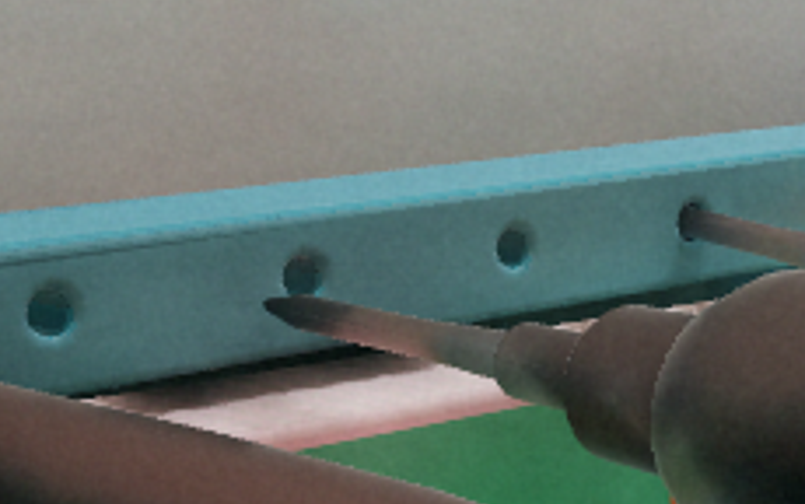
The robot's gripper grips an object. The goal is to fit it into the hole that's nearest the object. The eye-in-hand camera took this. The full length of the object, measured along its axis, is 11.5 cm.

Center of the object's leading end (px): [268, 304]
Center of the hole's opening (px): [305, 278]
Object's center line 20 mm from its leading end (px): [513, 358]
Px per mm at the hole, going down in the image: 17.8
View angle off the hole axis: 37 degrees
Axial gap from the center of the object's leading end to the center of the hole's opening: 1.3 mm
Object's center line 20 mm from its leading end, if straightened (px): [515, 349]
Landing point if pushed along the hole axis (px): [253, 301]
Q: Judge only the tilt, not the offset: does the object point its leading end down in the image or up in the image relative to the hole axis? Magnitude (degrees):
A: 1 degree up
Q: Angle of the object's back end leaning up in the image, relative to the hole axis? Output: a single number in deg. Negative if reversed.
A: -1
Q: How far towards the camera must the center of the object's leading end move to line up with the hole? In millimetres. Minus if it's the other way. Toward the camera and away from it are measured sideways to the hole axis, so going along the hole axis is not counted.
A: -3.0
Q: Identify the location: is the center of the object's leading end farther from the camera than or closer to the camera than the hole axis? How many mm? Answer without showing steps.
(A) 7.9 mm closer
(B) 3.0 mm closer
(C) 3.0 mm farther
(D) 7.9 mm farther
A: B
